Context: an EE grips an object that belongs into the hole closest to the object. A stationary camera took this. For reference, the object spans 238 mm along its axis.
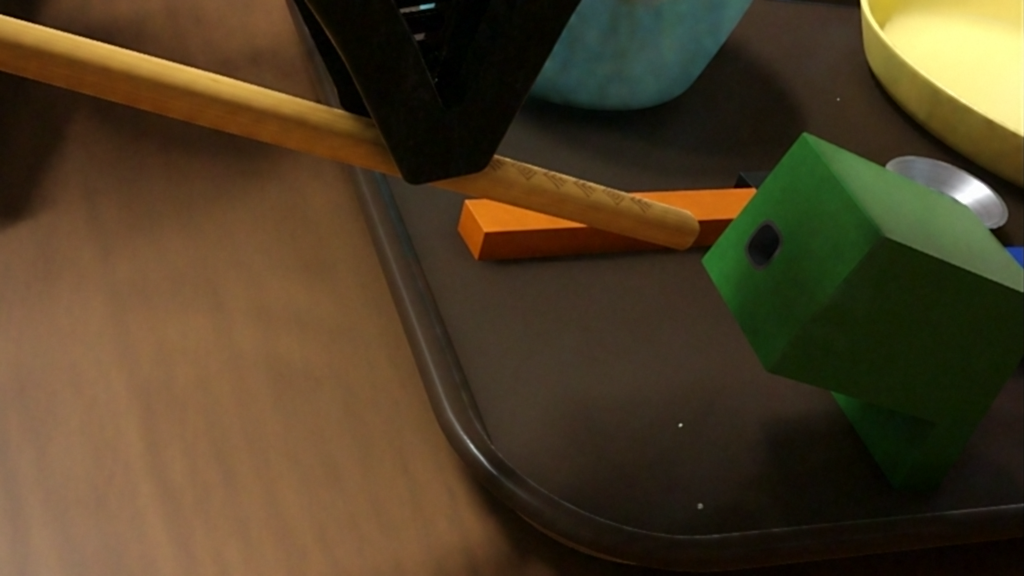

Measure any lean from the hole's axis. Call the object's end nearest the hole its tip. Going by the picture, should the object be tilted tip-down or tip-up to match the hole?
tip-down

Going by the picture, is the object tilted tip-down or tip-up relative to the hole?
tip-up

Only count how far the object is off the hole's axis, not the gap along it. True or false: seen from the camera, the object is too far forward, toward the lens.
False

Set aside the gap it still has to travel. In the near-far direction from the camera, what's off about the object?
It's too far from the camera.

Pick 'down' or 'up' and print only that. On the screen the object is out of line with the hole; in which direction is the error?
down

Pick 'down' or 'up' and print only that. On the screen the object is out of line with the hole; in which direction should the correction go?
up

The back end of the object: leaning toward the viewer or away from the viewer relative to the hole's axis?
toward

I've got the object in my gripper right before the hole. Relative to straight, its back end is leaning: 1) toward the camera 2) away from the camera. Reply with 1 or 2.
1

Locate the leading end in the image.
(687, 231)

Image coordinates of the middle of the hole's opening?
(763, 245)

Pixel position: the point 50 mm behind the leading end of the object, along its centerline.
(481, 174)

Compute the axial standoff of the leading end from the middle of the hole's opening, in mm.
18 mm

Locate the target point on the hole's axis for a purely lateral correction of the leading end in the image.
(696, 220)
